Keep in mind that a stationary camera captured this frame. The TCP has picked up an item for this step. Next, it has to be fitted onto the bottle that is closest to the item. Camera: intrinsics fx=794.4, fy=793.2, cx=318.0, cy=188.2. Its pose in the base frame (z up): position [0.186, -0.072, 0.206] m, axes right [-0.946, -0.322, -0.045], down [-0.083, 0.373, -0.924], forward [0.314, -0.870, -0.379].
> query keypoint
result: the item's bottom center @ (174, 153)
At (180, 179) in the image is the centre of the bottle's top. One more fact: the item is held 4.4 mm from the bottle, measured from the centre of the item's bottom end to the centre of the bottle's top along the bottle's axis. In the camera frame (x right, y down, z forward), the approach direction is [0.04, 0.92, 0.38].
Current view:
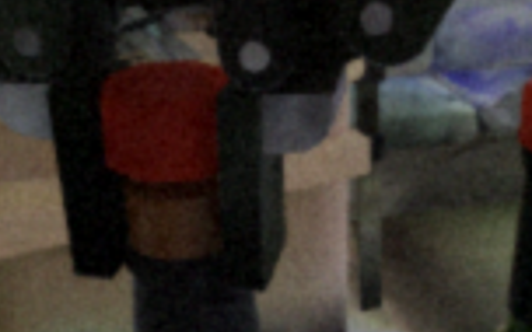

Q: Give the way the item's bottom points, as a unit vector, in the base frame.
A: [0.07, -0.08, -0.99]

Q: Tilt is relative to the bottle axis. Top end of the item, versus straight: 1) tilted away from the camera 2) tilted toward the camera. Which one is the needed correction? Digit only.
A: 1

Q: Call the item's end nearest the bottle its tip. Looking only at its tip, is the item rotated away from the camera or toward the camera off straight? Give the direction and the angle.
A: Away from the camera, 6°

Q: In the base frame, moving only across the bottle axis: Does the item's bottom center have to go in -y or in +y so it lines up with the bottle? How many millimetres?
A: +y, 1 mm

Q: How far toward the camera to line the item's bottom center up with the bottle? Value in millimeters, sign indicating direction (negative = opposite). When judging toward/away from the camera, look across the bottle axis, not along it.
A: 2

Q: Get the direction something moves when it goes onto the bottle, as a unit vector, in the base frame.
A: [0.00, 0.00, -1.00]

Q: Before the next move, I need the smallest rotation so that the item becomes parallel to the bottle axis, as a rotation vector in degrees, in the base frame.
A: [4, 4, 0]

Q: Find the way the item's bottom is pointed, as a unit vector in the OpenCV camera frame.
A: [0.00, 0.88, 0.47]

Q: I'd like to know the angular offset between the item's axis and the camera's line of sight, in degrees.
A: 65°

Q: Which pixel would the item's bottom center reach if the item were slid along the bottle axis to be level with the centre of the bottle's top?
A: (177, 176)

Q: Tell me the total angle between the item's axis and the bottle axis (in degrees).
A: 6°
